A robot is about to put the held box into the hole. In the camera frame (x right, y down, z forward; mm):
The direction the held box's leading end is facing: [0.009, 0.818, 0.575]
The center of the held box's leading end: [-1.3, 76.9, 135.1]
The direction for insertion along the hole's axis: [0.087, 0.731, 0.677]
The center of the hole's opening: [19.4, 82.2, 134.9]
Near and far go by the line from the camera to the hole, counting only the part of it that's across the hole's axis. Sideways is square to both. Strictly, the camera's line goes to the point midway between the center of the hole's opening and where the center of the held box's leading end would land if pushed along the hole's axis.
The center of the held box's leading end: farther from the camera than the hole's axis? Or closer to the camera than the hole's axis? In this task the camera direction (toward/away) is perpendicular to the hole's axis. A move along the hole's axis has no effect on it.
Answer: Farther
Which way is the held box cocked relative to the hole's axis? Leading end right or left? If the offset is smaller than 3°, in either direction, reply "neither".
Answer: Left
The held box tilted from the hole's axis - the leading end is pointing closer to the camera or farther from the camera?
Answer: Closer
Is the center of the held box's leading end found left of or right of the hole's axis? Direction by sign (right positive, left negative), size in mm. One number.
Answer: -20
